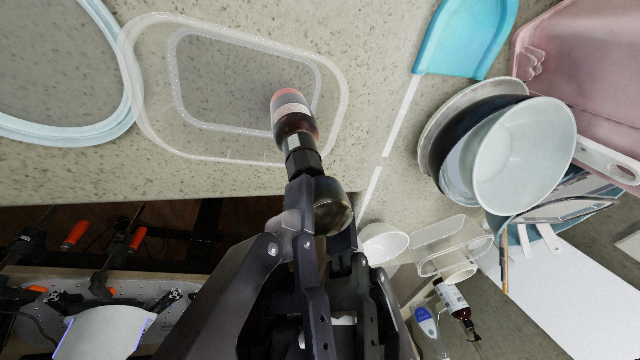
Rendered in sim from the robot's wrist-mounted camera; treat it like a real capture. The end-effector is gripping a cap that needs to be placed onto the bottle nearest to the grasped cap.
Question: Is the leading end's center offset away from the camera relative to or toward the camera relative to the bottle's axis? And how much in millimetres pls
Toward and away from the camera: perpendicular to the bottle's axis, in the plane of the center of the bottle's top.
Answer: 4.1 mm away

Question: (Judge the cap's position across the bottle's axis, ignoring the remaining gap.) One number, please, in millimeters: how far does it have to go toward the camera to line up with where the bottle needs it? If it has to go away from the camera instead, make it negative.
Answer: +4.1 mm

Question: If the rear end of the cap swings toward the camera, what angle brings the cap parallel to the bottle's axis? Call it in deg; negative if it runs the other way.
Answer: -2

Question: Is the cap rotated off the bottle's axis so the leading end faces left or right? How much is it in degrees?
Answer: 4° left
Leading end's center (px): [318, 194]
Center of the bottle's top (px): [308, 180]
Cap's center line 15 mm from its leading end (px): [324, 209]
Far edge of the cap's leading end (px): [323, 210]
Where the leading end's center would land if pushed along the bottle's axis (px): [315, 183]
